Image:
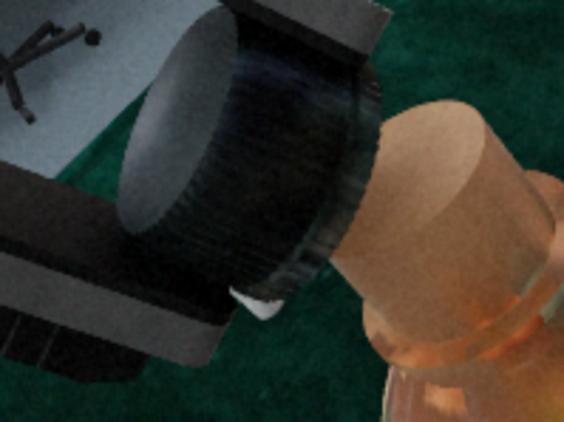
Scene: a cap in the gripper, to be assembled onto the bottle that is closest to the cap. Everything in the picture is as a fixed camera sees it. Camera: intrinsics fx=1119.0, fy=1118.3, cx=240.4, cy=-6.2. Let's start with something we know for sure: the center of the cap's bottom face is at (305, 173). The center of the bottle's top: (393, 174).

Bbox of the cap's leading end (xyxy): [236, 52, 383, 303]
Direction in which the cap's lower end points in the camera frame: [0.85, 0.41, 0.32]
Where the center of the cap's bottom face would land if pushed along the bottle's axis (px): (349, 225)
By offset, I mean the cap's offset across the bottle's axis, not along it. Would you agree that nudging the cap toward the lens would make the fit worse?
Yes
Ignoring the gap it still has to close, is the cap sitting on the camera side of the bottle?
Yes
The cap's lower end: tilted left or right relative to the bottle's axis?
Right
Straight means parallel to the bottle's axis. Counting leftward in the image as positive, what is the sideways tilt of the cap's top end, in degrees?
23°
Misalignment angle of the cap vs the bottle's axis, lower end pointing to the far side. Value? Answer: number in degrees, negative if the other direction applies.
1
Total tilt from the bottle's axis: 23°
